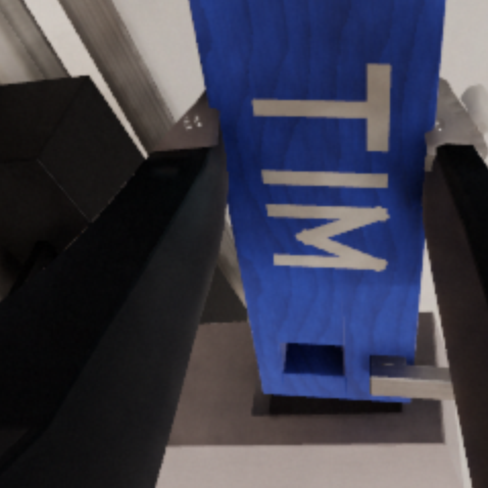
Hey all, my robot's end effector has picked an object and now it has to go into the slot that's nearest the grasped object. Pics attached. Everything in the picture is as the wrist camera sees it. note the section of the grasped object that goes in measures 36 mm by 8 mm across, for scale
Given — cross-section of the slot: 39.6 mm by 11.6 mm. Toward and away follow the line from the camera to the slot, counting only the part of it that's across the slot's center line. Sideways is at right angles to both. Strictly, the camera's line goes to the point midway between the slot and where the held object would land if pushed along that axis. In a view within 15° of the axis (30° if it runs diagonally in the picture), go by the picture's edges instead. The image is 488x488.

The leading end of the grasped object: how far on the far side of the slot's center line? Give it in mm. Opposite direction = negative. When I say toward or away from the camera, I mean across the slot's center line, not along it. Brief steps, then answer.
Leading end at (336, 379), slot at (325, 387)
Gap along the axis ≈ 9.3 mm
Pushed straight in, it lands at (345, 395)
Its miss has a component of 19.7 px closer to the camera
Scale that way ≈ 4.21 px/mm
Offset = 19.7 / 4.21 = 4.7 mm
Answer: -4.7

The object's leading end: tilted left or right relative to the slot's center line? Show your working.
Leading end at (336, 379)
50 mm back along its center line: (330, 260)
If it were straight, that would be at (277, 273)
The difference has a component of 52.5 px right
At about 5.21 px/mm, that's 52.5 / 5.21 = 10.1 mm
Its rear end leans asin(10.1 / 50) = 12° that way, so its leading end points left
Answer: Left

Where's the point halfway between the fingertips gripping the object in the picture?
(325, 108)

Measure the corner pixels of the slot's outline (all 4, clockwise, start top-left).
(258, 364), (399, 358), (402, 412), (251, 416)

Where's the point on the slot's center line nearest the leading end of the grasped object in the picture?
(316, 371)

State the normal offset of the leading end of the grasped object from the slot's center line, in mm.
5.6
